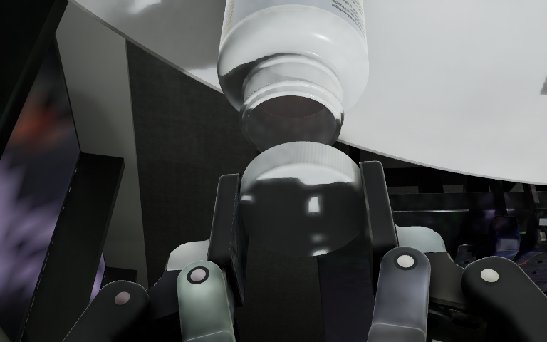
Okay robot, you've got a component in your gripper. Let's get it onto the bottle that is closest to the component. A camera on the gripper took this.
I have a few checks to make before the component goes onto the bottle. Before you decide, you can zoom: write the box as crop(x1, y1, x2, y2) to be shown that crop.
crop(210, 20, 460, 270)
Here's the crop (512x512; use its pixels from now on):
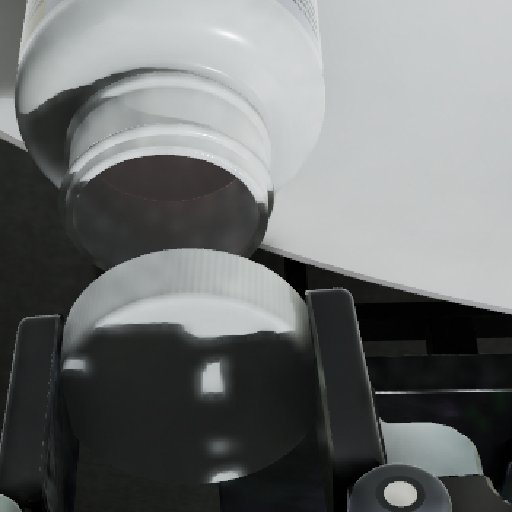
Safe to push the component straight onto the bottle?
No. Swing the component's back end 12 degrees away from the viewer, pivoting on its leading end. Move the component 4 mm to the left and 3 mm toward the viewer. Then slide it straight on.
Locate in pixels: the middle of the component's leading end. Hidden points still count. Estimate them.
(189, 349)
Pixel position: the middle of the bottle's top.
(166, 222)
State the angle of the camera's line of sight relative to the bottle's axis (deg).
48
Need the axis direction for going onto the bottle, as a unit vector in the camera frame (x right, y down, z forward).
[0.04, -0.79, 0.62]
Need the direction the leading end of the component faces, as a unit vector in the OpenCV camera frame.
[0.04, -0.64, 0.76]
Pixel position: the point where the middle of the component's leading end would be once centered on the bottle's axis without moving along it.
(163, 337)
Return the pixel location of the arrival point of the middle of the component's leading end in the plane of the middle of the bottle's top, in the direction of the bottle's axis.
(190, 235)
